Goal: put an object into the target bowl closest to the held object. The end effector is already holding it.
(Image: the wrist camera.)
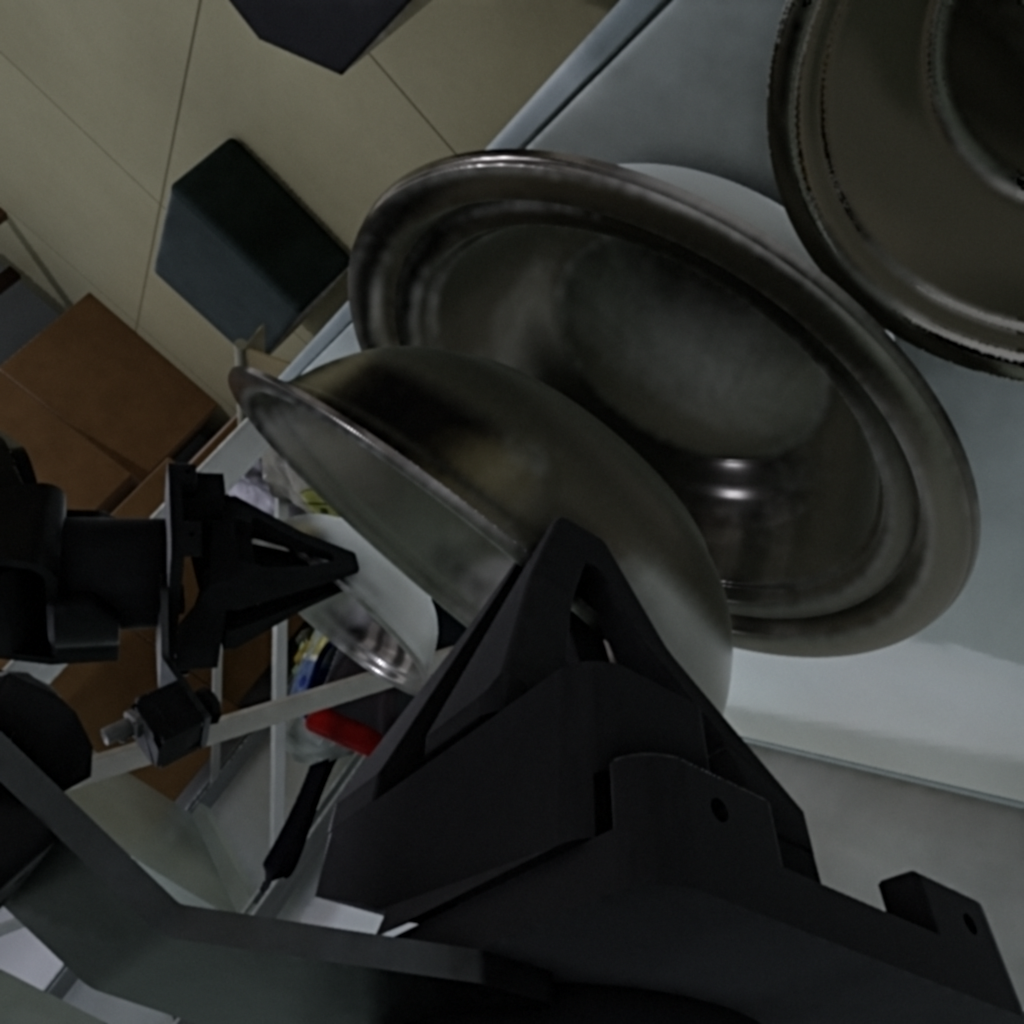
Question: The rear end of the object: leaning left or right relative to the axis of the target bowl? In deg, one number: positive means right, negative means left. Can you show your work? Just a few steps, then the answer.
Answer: Leading end at [565, 476]
50 mm back along its center line: [482, 579]
If it were straight, that would be at [492, 580]
The difference has a component of 9.8 px left
At about 2.81 px/mm, that's 9.8 / 2.81 = 3.5 mm
Its rear end leans asin(3.5 / 50) = 4° that way, so its leading end points right
Final answer: -4
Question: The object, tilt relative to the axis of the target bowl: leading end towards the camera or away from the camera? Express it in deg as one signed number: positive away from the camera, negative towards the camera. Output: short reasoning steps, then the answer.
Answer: If it were straight, the object would be seen about 63° from end-on
It's seen about 71° from end-on
Its rear end leans 71 - 63 = 8° away from the camera, so its leading end points towards the camera
Final answer: -8
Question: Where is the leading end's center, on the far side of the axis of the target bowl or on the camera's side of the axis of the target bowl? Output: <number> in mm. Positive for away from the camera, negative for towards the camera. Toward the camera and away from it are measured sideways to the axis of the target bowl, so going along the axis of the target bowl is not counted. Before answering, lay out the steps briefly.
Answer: Leading end at [565, 476], target bowl at [609, 465]
Gap along the axis ≈ 16.9 mm
Pushed straight in, it lands at [588, 444]
Its miss has a component of 5.1 px towards the camera
Scale that way ≈ 1.3 px/mm
Offset = 5.1 / 1.3 = 3.9 mm
Final answer: -3.9
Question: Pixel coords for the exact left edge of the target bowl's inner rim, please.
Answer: [369, 301]
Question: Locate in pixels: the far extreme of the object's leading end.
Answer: [543, 515]
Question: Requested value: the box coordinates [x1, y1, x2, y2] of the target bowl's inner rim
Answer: [371, 197, 931, 641]
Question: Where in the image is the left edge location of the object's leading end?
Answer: [435, 374]
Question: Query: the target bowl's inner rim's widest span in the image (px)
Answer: 629 px
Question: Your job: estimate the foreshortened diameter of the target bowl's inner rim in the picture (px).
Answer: 338 px
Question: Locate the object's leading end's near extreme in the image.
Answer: [600, 416]
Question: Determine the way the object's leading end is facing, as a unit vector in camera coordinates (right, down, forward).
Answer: [0.62, -0.75, 0.24]
